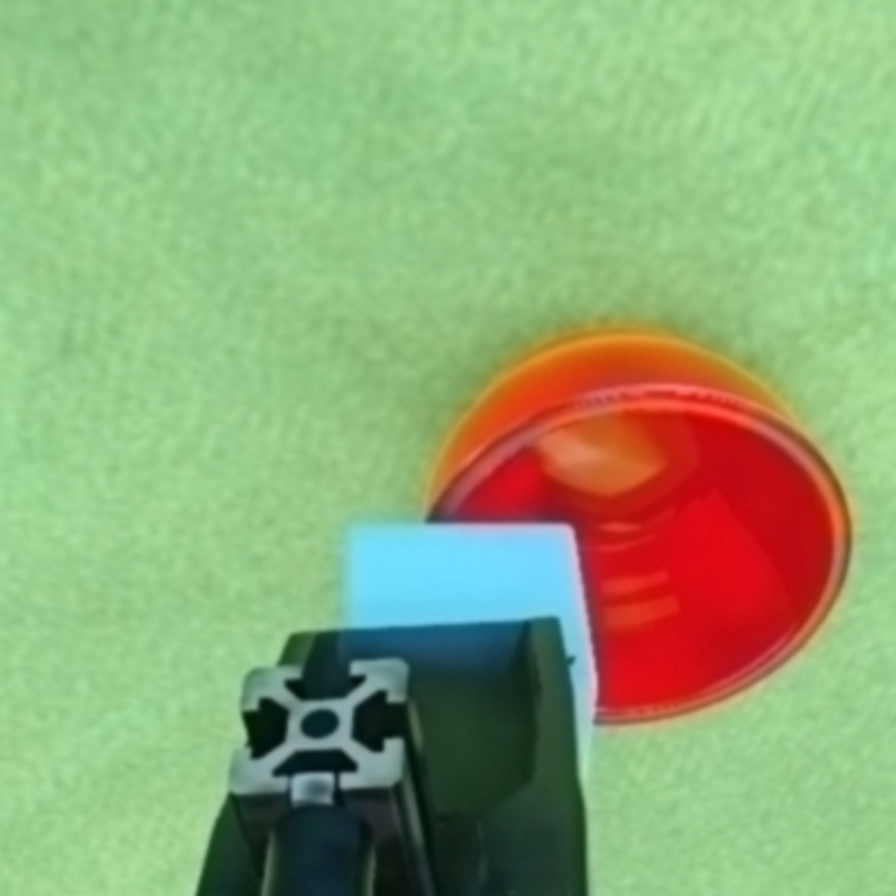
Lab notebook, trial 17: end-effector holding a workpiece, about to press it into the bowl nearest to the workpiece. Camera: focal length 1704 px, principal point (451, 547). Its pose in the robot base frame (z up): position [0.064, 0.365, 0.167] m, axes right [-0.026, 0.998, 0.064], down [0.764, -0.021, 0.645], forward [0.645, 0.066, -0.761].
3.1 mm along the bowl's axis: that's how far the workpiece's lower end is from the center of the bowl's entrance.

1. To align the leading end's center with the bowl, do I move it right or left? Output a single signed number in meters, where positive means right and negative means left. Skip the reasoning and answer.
0.019

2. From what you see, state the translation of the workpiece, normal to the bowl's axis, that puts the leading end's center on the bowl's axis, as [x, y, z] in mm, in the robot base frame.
[-1.2, 19.4, 0.0]

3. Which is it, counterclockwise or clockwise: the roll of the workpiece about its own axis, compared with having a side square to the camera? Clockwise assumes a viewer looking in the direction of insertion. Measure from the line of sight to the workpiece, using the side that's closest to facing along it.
clockwise

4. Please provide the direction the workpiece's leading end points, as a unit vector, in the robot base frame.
[-0.01, 0.02, -1.00]

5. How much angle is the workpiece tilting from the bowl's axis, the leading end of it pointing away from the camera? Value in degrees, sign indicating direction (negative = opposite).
-1

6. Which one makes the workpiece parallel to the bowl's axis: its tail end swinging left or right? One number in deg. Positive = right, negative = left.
1

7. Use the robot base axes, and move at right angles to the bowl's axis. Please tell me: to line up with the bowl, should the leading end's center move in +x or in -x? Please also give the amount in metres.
-x, 0.001 m

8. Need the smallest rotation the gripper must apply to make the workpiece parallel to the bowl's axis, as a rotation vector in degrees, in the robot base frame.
[-1, -1, 0]

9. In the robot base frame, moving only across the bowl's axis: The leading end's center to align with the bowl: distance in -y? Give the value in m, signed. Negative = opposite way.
-0.019

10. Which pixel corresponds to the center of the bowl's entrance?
(633, 574)

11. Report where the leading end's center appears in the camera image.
(454, 606)

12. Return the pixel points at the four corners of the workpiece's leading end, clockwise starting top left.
(344, 518), (573, 518), (554, 686), (344, 688)

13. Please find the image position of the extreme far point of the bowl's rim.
(648, 710)

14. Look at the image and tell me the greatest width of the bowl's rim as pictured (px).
397 px

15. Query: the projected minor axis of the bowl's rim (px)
293 px

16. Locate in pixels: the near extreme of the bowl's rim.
(615, 416)

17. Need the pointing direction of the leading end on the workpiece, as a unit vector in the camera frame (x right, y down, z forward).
[-0.05, -0.66, 0.75]

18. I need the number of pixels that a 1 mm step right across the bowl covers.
9.3

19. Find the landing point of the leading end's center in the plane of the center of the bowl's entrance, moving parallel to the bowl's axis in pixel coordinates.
(452, 587)
